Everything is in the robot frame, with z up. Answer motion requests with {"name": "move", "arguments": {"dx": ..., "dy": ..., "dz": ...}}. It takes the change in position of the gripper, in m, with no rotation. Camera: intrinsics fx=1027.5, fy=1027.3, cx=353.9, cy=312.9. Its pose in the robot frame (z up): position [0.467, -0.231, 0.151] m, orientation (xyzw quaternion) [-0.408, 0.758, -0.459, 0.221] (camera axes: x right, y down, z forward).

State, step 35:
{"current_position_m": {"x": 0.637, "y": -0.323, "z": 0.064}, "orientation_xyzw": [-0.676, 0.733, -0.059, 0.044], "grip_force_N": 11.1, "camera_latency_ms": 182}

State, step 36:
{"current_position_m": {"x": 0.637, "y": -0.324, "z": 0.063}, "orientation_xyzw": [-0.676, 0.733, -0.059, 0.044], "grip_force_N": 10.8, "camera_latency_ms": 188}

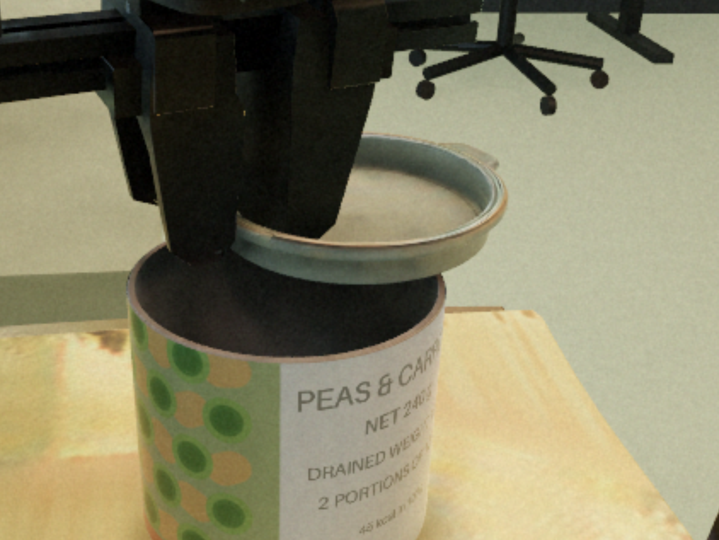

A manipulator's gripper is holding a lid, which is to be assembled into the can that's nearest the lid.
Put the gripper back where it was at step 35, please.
{"name": "move", "arguments": {"dx": 0.000, "dy": 0.001, "dz": 0.001}}

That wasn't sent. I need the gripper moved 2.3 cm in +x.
{"name": "move", "arguments": {"dx": 0.023, "dy": 0.000, "dz": 0.000}}

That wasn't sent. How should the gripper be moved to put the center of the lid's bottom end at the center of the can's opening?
{"name": "move", "arguments": {"dx": -0.012, "dy": 0.024, "dz": -0.003}}
